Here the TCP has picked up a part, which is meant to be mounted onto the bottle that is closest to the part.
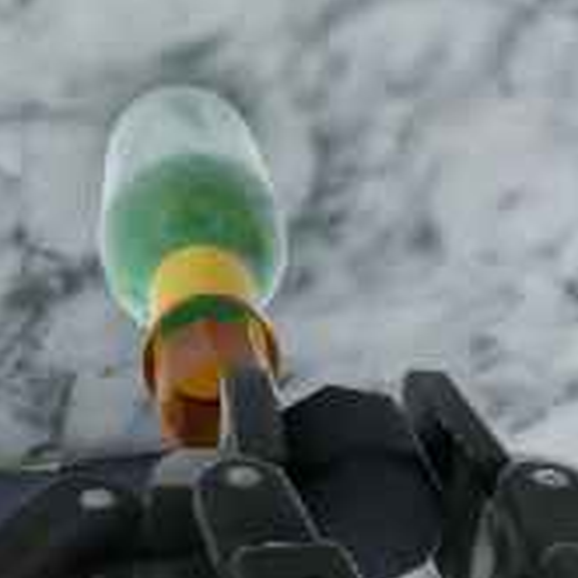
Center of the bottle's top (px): [218, 411]
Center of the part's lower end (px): [335, 451]
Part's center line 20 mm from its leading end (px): [359, 521]
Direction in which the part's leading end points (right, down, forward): [-0.02, -0.44, 0.90]
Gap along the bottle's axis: 15.0 mm
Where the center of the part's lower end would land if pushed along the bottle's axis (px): [320, 407]
